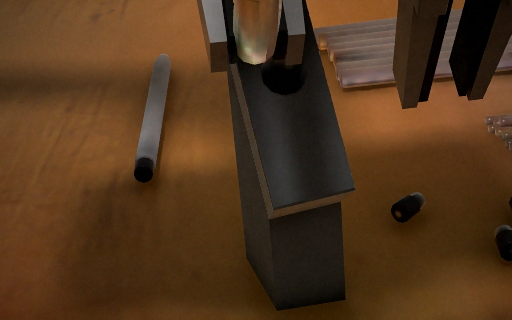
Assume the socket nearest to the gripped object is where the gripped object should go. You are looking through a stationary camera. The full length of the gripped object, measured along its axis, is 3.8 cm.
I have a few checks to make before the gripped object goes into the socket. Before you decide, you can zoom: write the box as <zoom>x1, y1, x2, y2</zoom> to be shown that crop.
<zoom>160, 0, 350, 190</zoom>
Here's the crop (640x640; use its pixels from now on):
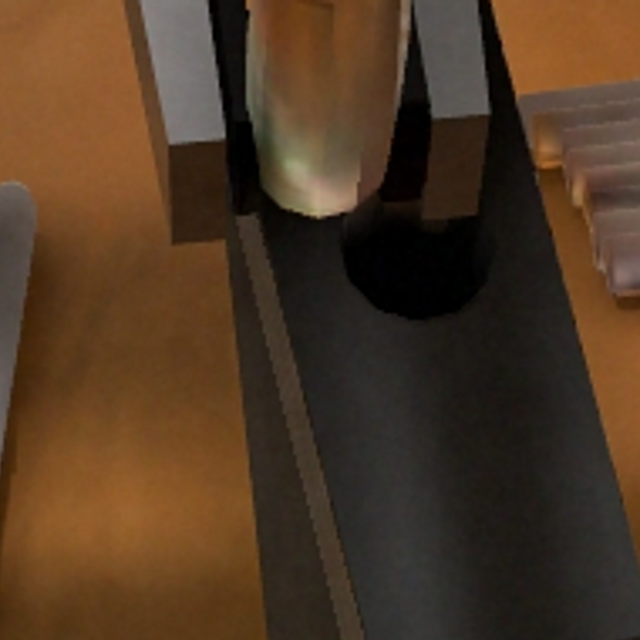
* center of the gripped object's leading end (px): (318,156)
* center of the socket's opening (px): (418,242)
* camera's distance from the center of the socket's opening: 25.5 cm
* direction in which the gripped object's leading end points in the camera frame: [-0.03, 0.25, 0.97]
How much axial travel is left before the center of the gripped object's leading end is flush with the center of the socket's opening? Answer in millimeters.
Can't tell exactly from nearly end-on: roughly 3 to 30 mm. A side view would help.
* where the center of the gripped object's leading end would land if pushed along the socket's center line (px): (313,225)
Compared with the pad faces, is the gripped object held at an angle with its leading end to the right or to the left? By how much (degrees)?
1 deg right
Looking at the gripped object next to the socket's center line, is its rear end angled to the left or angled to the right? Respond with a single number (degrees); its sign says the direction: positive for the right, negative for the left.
1
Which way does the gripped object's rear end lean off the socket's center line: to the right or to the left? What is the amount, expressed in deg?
1 deg right
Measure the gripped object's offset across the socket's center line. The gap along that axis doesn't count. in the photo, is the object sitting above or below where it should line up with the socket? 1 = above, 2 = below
1
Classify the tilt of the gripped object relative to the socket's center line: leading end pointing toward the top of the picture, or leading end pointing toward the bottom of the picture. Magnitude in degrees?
7 deg down
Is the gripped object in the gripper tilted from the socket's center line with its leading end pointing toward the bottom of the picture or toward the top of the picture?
down
